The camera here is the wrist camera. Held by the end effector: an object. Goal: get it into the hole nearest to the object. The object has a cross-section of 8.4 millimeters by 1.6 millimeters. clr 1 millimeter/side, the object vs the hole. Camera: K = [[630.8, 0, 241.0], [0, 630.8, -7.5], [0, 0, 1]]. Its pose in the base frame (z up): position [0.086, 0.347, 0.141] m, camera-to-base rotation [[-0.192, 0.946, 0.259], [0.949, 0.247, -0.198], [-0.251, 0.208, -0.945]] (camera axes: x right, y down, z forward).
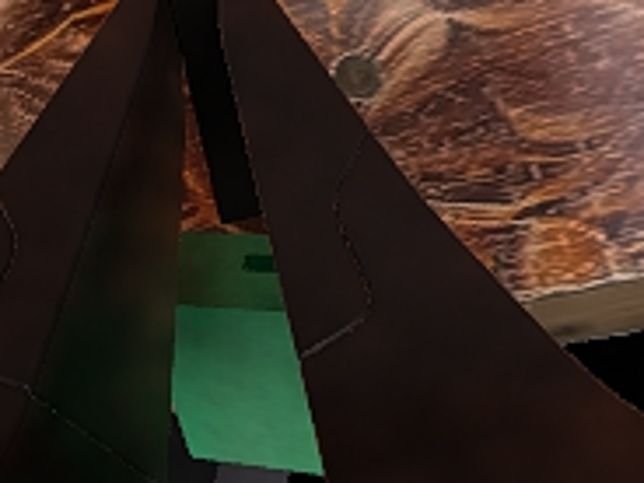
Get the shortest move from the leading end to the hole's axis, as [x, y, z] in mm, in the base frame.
[-1.0, 2.4, -0.5]

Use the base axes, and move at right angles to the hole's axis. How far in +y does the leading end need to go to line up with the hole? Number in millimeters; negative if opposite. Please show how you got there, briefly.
Move right ≈ 2.6 mm, along [-0.39, 0.85, -0.35]
Move away from the camera ≈ -0.5 mm, along [-0.06, -0.41, -0.91]
y: 2.6 × 0.85 + -0.5 × -0.41 = 2.4 mm
So: 2.4

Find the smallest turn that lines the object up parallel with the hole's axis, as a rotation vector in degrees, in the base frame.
[0, 0, 2]

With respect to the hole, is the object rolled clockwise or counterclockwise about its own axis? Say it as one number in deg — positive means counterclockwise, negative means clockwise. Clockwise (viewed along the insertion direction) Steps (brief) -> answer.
Across its leading end, its midline runs from x=220, y=223 to x=272, y=211
Matched to the hole, that would run from x=221, y=216 to x=271, y=218
So it's rolled about 21° counterclockwise
So: 21

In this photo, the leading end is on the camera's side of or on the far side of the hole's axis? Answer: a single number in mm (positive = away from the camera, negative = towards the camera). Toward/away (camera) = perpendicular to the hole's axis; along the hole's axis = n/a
0.5

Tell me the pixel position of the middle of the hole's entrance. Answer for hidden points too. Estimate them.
x=273, y=263

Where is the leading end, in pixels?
x=246, y=217

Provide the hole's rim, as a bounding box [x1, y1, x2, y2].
[240, 253, 306, 273]

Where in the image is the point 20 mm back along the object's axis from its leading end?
x=224, y=111

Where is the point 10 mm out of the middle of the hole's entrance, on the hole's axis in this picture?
x=262, y=216

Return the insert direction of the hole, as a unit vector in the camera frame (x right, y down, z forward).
[0.19, 0.91, 0.37]

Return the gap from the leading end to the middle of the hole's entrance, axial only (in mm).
10.2

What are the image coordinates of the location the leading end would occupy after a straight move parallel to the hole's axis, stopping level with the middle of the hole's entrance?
x=257, y=265

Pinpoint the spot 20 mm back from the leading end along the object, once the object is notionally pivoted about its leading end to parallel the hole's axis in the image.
x=220, y=111

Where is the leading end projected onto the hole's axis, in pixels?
x=262, y=215
